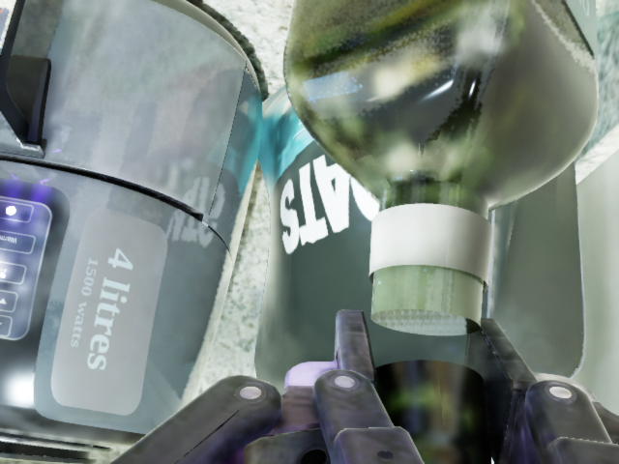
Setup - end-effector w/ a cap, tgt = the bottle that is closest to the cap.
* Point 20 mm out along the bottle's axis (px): (418, 404)
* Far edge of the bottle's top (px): (423, 334)
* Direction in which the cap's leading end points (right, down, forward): [0.05, -0.81, 0.58]
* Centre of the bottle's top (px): (424, 323)
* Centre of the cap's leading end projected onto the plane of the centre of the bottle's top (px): (424, 325)
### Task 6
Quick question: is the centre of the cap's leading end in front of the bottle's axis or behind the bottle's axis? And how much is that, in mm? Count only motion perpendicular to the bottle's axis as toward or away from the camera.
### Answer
Behind, 2 mm
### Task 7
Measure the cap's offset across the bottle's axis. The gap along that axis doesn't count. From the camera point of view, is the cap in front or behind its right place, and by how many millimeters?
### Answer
Behind, 2 mm
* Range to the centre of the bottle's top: 16.1 cm
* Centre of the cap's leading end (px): (420, 385)
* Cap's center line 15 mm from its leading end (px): (424, 446)
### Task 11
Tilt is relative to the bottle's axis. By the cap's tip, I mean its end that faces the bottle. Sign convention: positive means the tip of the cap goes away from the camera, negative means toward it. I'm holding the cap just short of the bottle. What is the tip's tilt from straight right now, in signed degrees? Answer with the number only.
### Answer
14
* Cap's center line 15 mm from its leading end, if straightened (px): (416, 448)
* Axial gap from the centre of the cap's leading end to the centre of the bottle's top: 15 mm
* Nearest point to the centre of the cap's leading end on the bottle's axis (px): (420, 384)
